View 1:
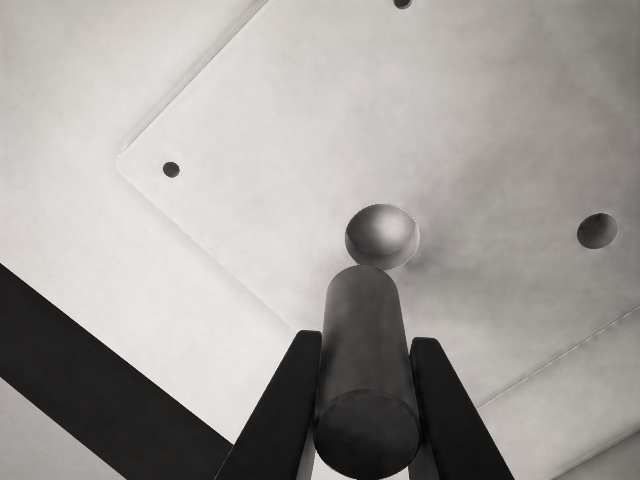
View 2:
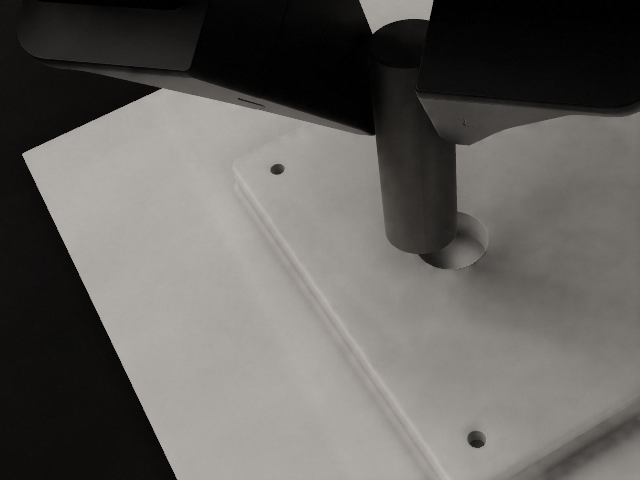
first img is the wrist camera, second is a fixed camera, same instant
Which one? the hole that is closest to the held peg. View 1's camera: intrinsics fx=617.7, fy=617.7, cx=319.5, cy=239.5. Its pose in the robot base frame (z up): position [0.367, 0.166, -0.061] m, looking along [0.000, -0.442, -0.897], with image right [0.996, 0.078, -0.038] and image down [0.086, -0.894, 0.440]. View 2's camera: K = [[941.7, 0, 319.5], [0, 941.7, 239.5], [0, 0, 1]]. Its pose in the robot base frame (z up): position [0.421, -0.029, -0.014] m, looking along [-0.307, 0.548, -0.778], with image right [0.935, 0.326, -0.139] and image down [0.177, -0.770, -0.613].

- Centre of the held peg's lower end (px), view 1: (362, 297)
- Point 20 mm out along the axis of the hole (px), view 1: (387, 281)
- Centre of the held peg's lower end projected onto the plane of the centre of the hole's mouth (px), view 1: (360, 269)
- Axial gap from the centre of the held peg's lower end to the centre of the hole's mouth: 13 mm
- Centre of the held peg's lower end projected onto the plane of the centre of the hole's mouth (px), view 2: (424, 264)
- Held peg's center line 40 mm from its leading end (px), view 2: (412, 81)
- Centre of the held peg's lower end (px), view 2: (421, 229)
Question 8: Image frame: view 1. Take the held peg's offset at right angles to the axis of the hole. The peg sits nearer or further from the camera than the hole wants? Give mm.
Further, 8 mm.
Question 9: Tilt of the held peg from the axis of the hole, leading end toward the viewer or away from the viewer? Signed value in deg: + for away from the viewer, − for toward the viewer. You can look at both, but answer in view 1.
7
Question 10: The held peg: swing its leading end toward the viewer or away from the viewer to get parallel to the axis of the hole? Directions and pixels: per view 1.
Toward
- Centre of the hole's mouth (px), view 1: (382, 238)
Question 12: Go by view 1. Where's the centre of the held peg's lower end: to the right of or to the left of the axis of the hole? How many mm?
Left, 6 mm
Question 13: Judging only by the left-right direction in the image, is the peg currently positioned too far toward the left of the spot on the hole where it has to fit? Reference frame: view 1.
Yes
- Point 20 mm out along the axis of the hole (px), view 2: (447, 183)
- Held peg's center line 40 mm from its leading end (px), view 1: (365, 402)
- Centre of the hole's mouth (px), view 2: (450, 239)
